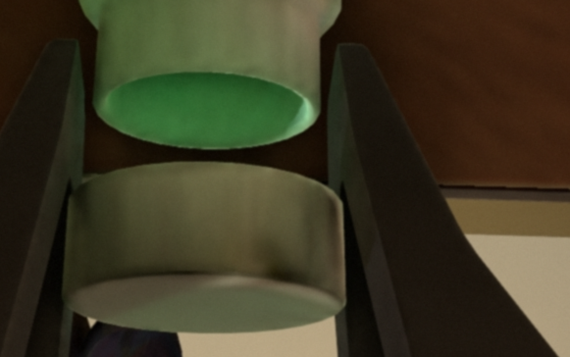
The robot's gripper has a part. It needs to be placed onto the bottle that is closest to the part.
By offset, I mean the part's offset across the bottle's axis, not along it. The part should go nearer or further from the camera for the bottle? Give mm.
Nearer, 2.9 mm.
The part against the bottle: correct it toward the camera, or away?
toward the camera
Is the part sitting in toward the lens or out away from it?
out
